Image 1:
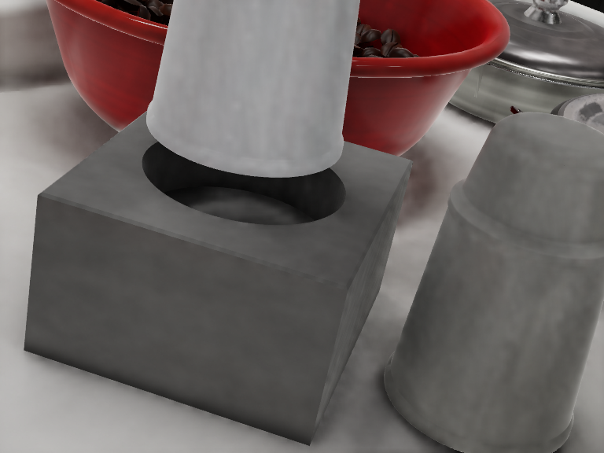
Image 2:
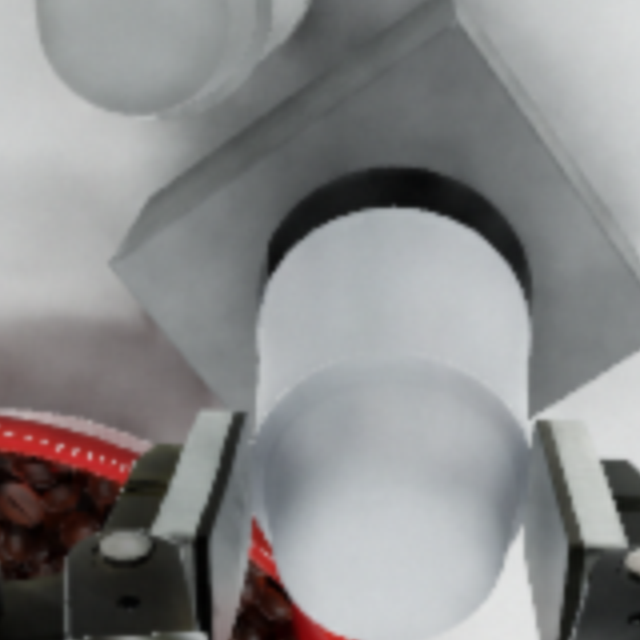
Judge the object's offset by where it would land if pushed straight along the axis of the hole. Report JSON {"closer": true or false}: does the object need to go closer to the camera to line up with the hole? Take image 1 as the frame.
{"closer": true}
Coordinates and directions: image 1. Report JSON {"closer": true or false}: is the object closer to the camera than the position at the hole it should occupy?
{"closer": false}
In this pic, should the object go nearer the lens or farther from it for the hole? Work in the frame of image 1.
Nearer
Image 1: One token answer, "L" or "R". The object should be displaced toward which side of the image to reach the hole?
R
